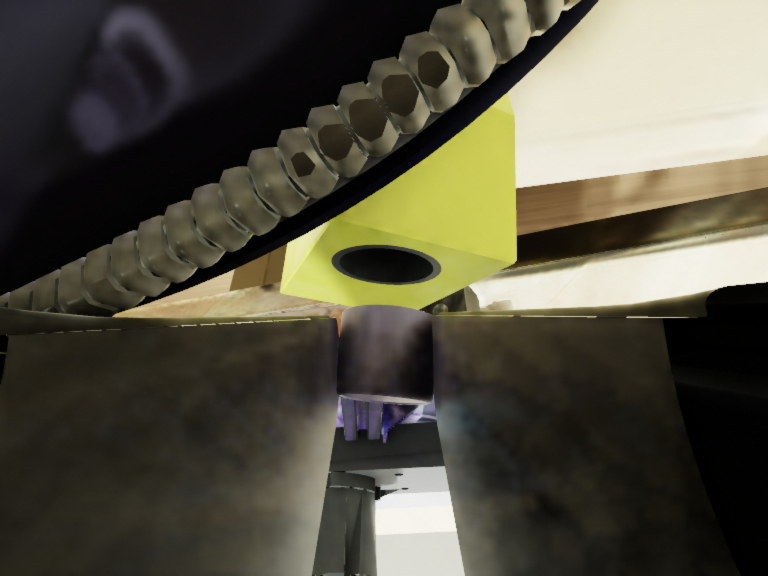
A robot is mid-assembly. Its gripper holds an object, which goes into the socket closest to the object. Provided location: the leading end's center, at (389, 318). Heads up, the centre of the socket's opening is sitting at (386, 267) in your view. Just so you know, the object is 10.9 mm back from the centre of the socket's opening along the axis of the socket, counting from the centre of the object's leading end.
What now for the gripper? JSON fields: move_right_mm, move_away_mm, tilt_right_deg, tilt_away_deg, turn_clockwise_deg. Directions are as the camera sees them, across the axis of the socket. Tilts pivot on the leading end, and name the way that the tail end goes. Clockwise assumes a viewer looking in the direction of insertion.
{"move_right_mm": -1.5, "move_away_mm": 1.7, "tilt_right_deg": 1, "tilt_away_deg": 1, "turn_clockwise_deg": 0}
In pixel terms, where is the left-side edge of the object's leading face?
(342, 314)
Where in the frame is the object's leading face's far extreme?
(388, 329)
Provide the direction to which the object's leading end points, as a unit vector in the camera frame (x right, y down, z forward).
[0.09, -0.94, 0.32]
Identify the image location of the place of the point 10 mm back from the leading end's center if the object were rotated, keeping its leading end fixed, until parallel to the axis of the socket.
(385, 371)
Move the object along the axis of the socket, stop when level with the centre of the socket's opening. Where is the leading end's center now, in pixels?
(393, 264)
